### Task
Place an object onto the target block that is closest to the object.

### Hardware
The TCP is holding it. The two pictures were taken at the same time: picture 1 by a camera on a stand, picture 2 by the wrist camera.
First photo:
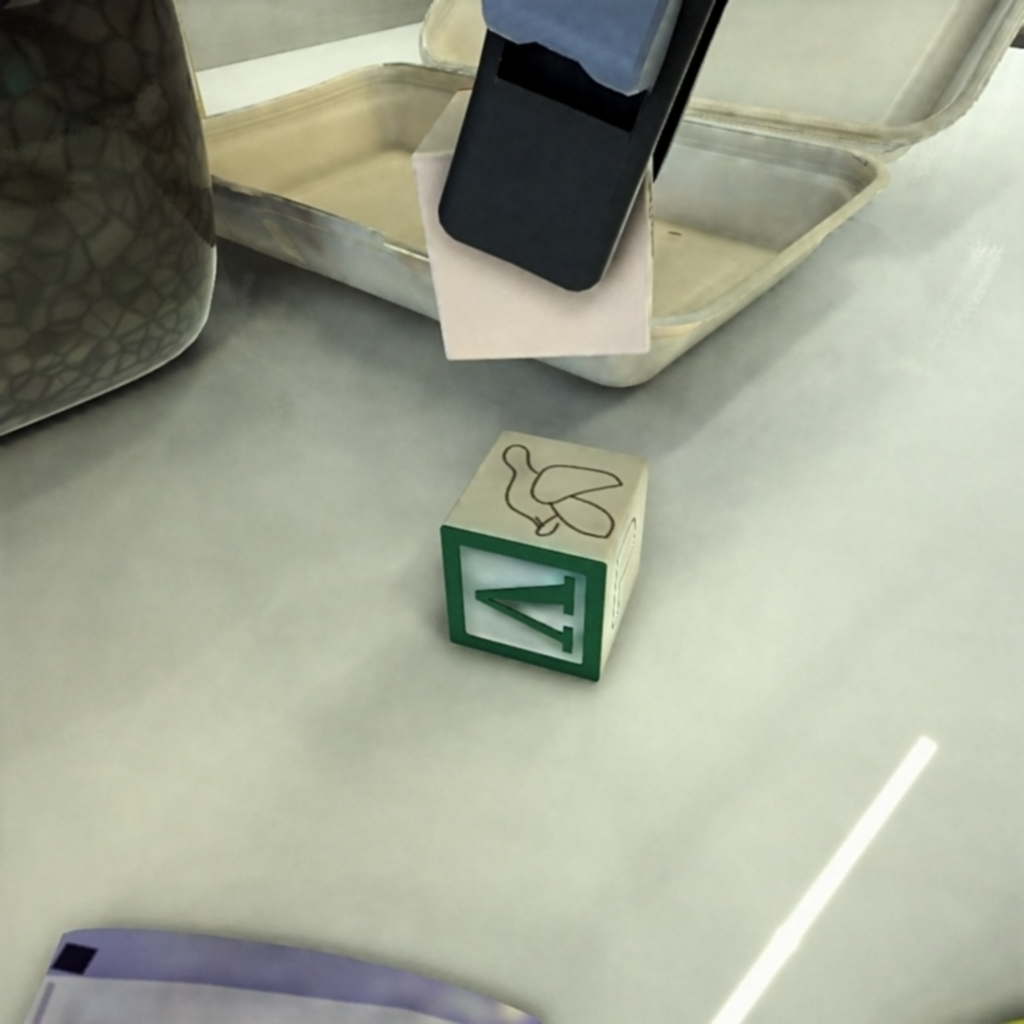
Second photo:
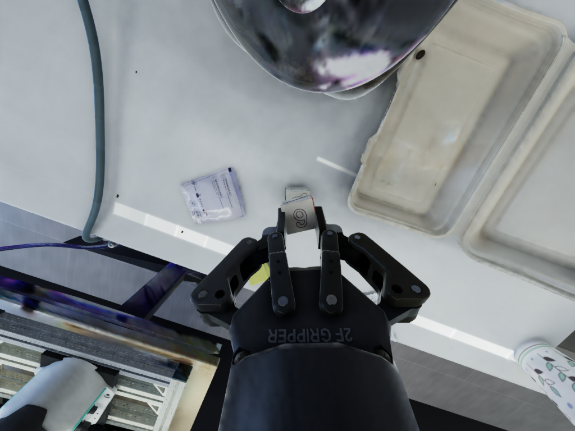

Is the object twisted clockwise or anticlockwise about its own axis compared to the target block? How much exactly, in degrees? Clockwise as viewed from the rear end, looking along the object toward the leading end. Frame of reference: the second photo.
12 deg anticlockwise
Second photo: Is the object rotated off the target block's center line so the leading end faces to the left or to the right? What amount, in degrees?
1 deg right
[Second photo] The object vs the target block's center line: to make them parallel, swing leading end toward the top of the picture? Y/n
Yes
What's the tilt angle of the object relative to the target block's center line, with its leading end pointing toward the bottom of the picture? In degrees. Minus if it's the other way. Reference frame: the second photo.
6
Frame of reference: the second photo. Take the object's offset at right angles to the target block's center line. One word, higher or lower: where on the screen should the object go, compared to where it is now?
higher
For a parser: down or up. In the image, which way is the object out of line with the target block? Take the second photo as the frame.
down
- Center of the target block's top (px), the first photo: (549, 490)
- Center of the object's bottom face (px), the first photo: (556, 309)
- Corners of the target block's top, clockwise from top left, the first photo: (502, 427), (652, 456), (607, 566), (437, 526)
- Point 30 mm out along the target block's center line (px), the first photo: (551, 340)
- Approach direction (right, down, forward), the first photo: [0.02, 0.77, 0.64]
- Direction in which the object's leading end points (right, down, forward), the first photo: [0.12, 0.78, 0.62]
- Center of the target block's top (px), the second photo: (297, 202)
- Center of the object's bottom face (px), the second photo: (299, 210)
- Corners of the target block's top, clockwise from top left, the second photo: (284, 190), (310, 190), (310, 213), (285, 214)
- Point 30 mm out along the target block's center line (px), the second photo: (298, 208)
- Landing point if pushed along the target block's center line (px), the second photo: (298, 203)
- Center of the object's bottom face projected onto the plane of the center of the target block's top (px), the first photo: (554, 490)
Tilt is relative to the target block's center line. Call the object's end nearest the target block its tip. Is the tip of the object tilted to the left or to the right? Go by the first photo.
The tip is tilted to the right.
